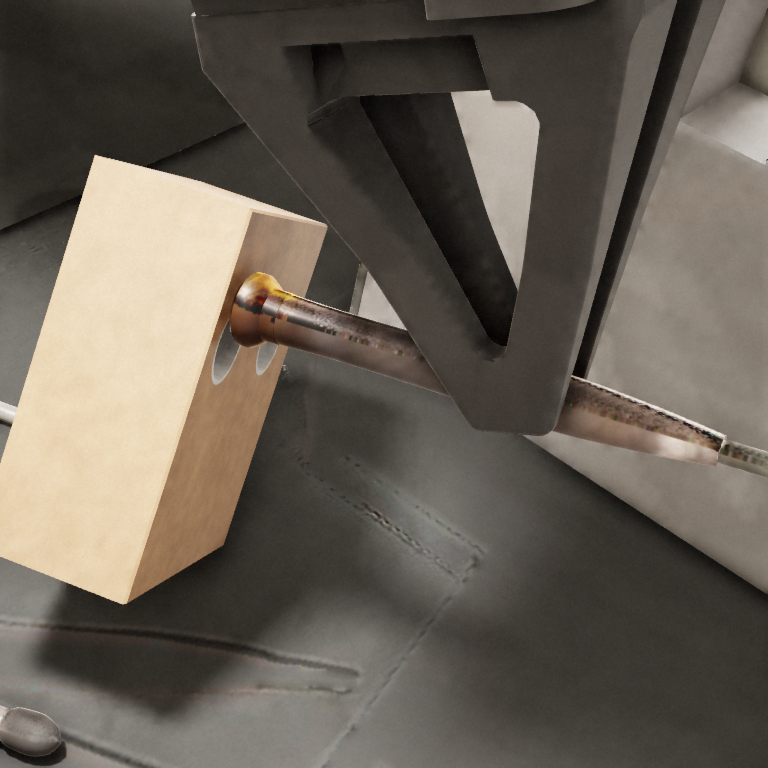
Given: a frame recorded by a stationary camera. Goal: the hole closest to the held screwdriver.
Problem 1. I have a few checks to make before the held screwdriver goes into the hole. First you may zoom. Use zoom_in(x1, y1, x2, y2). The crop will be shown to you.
zoom_in(180, 150, 490, 460)
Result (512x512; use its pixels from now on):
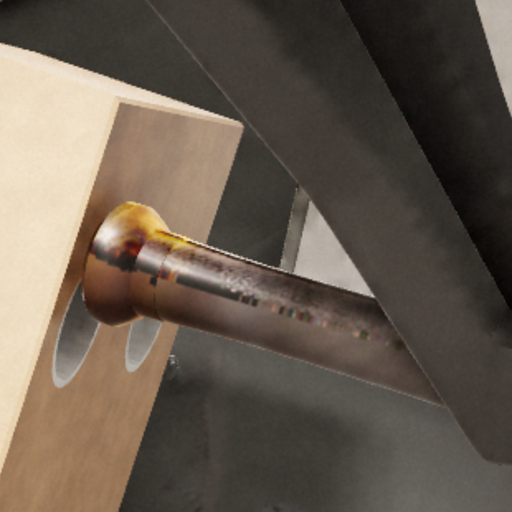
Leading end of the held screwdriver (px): (106, 259)
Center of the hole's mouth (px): (82, 319)
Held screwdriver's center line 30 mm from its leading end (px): (351, 333)
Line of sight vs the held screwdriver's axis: 62.4 deg
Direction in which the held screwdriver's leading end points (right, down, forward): [-0.89, -0.28, 0.36]
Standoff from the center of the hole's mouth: 1.5 mm
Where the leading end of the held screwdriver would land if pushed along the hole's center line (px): (93, 254)
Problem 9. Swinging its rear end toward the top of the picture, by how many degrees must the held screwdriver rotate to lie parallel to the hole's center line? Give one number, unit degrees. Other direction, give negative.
-2.2
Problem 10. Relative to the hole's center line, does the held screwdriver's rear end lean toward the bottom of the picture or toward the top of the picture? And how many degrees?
Up, 2.2 deg
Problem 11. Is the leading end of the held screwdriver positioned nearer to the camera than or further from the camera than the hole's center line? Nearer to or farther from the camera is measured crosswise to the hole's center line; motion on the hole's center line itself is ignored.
Nearer
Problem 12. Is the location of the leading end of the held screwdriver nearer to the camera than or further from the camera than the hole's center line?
Nearer
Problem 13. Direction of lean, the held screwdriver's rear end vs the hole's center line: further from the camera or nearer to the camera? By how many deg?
Nearer, 13.0 deg
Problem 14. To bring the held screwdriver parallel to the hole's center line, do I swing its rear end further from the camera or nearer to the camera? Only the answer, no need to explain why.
Further
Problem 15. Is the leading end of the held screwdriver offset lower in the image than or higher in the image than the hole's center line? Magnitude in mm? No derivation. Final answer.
Higher, 7.1 mm
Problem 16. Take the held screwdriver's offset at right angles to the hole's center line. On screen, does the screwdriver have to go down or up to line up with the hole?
Down
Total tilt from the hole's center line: 13.2 deg
